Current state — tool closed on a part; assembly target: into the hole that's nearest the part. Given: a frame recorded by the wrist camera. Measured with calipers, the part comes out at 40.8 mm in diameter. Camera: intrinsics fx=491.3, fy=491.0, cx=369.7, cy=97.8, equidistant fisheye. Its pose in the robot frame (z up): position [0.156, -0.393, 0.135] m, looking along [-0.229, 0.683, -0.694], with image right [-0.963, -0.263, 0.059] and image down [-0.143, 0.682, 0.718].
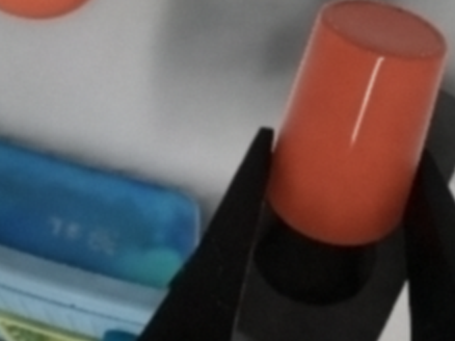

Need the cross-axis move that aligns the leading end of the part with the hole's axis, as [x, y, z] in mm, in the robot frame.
[1.3, 0.0, 4.6]
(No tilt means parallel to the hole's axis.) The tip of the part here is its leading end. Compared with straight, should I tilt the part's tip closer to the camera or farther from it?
Farther from the camera.
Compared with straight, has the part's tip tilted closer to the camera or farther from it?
Closer to the camera.
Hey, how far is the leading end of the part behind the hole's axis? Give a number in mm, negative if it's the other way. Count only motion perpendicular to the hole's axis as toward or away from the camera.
+4.8
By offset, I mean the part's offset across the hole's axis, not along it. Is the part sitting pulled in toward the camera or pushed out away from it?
Pushed out away from the camera, 4.8 mm.
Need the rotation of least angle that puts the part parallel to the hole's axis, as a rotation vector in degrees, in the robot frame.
[-12, 0, 0]
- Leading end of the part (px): [335, 190]
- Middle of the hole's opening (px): [314, 246]
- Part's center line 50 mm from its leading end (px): [381, 37]
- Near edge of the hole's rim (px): [293, 300]
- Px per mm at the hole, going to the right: 3.1
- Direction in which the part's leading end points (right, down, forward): [-0.25, 0.81, 0.52]
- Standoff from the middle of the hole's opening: 27.1 mm
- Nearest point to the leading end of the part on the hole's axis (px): [331, 203]
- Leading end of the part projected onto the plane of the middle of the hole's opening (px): [318, 234]
